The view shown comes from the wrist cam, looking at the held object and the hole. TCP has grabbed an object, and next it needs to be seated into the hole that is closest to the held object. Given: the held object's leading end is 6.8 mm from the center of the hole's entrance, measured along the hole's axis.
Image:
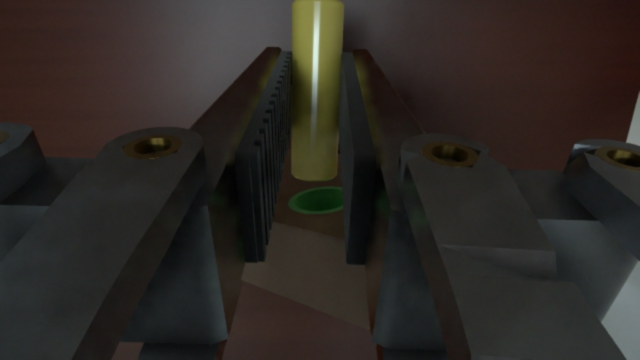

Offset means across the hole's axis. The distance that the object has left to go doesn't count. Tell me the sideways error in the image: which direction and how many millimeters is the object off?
Left, 1.8 mm
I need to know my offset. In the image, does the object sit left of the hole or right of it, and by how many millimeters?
Left of it, 1.8 mm
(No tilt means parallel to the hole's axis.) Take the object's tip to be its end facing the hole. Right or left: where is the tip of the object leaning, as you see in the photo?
left
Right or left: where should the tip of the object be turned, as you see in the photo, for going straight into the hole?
right
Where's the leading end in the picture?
[314, 179]
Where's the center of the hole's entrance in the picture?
[322, 199]
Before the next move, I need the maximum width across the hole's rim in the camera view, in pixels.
56 px
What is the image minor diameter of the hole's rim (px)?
22 px
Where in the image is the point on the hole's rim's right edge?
[350, 195]
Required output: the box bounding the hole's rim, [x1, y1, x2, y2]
[294, 188, 350, 211]
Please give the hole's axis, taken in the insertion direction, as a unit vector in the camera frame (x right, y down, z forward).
[0.11, 0.93, 0.34]
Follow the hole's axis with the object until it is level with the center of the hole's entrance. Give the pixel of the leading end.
[316, 199]
